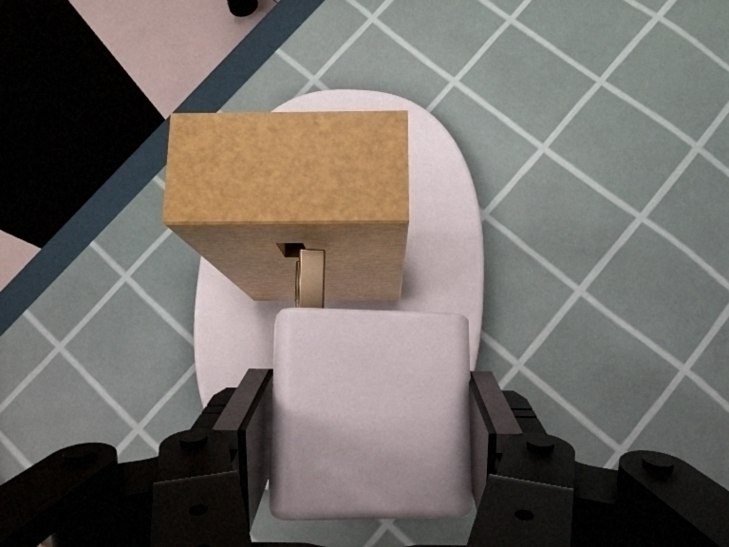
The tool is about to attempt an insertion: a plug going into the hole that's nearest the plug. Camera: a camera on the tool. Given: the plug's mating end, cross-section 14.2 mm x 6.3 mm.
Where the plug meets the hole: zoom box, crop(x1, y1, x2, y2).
crop(180, 210, 450, 480)
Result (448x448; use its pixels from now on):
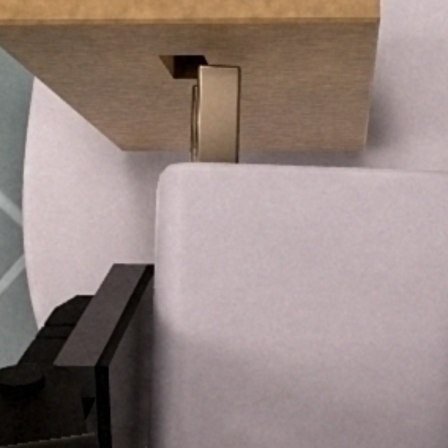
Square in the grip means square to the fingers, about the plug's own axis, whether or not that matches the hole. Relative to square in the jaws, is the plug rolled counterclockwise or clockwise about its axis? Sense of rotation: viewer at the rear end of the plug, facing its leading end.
clockwise
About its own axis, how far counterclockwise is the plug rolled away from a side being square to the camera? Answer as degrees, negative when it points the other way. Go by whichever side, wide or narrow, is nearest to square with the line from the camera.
-4
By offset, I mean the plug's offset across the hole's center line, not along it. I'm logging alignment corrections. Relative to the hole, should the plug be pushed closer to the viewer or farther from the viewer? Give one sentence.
It should be pushed farther from the viewer.
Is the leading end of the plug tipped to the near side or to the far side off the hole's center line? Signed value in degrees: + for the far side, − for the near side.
0
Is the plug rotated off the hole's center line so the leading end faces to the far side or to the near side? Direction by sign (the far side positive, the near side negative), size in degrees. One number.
0
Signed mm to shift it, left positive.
4 mm
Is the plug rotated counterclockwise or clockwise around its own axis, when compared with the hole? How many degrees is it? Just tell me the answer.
12 deg clockwise
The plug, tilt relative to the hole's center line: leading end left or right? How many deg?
0 deg
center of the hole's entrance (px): (187,67)
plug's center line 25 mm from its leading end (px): (211,241)
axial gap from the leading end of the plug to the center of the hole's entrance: 3 mm
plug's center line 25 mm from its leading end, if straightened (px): (211,241)
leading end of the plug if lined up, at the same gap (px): (187,88)
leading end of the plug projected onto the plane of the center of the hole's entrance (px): (216,54)
